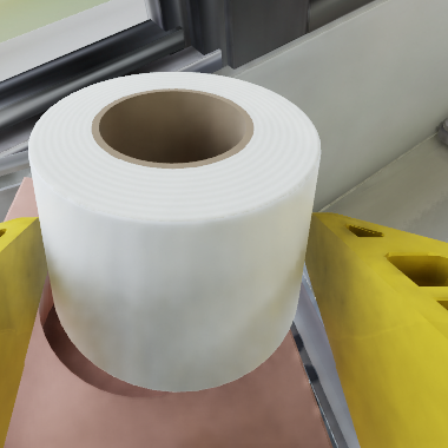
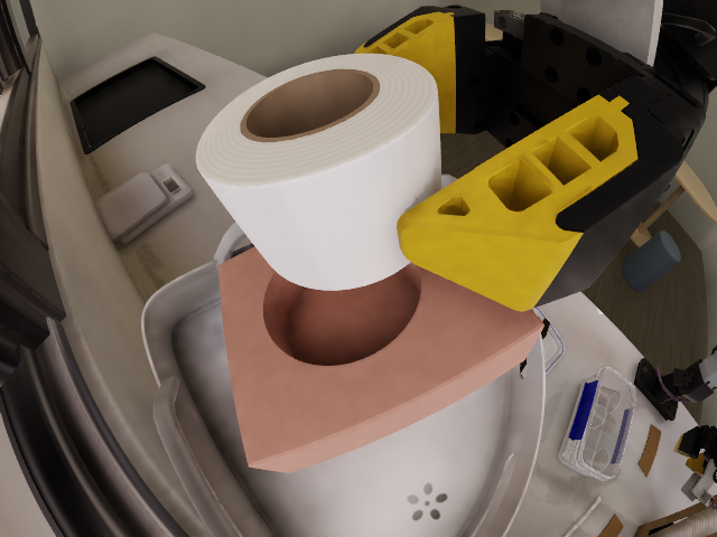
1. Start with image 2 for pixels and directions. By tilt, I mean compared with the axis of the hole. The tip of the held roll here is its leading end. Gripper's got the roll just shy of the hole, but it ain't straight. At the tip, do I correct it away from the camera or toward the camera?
Toward
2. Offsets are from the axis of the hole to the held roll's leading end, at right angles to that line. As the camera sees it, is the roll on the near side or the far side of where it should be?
the far side
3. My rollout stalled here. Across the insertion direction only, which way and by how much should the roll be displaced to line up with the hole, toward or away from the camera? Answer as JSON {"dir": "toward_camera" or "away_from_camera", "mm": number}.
{"dir": "toward_camera", "mm": 7.7}
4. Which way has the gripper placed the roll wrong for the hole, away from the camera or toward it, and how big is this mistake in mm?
Away from the camera, 7.7 mm.
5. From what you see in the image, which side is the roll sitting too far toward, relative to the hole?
The right
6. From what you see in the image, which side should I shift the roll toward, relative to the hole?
The left
